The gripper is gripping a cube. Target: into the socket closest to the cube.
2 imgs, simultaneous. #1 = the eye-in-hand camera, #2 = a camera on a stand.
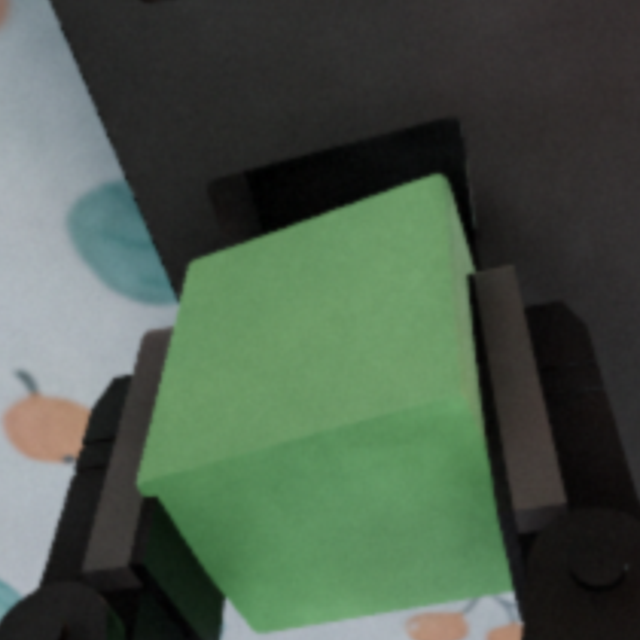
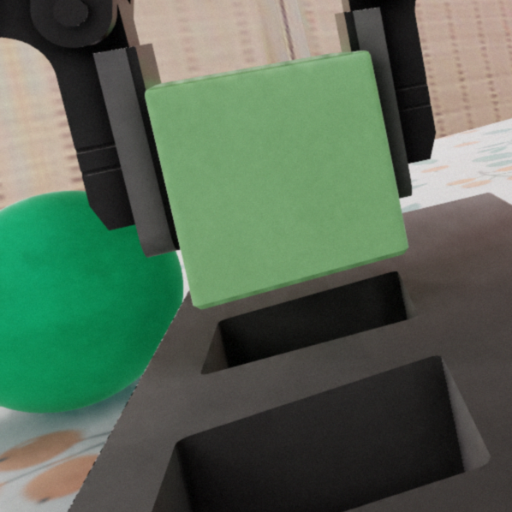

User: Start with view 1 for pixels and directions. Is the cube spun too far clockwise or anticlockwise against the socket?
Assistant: anticlockwise
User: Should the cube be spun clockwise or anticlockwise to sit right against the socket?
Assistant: clockwise
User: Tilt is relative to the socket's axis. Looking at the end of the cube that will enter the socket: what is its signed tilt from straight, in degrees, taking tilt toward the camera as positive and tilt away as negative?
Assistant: 2°
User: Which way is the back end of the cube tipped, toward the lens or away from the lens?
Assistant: Away from the lens
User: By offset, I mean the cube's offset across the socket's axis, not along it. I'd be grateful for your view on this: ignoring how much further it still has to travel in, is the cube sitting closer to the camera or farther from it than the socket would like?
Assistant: farther
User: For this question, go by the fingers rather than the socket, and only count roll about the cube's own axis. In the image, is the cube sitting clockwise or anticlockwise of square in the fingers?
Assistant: anticlockwise
